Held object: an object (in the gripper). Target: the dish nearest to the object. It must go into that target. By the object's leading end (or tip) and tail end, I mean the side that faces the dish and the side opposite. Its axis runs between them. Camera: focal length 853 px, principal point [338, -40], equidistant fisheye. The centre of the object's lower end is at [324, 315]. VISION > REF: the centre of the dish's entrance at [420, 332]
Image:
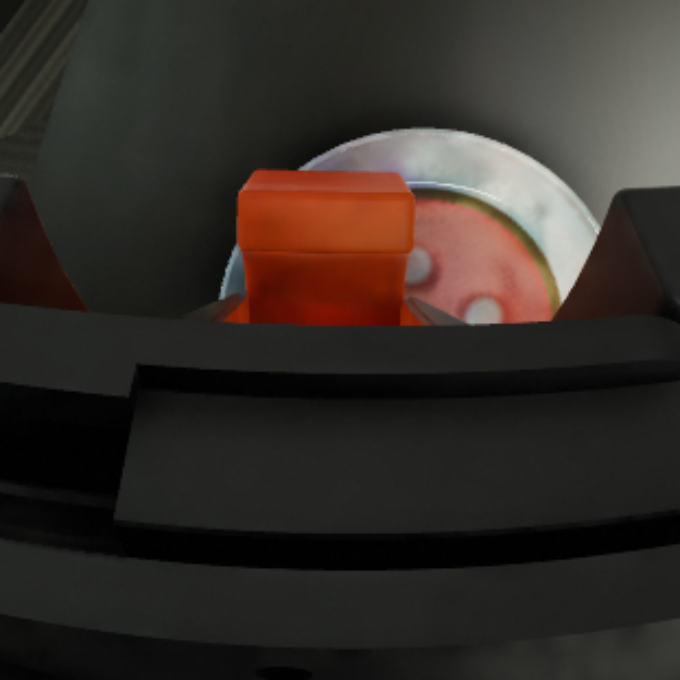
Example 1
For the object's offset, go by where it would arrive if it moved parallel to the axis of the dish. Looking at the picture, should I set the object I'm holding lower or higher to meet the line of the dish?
lower

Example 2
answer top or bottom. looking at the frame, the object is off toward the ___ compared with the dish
top

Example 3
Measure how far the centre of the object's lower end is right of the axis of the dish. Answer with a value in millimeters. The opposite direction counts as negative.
-19

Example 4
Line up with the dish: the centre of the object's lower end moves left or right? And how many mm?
19 mm right

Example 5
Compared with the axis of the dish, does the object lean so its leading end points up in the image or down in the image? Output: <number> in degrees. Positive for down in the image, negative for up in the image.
-9

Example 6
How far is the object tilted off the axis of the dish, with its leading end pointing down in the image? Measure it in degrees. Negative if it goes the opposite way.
-9

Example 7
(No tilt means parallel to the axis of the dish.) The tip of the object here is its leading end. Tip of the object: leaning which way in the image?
Left

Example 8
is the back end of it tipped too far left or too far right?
right

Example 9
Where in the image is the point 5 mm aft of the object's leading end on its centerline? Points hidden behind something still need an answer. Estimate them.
[324, 322]

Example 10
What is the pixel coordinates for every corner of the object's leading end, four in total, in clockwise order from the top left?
[252, 168], [401, 170], [393, 446], [252, 444]

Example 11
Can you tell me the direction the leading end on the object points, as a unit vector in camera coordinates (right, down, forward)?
[-0.01, 0.12, 0.99]

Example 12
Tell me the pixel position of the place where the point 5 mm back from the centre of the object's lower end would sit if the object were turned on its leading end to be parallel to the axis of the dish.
[321, 318]

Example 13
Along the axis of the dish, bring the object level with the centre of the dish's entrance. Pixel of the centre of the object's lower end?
[329, 310]
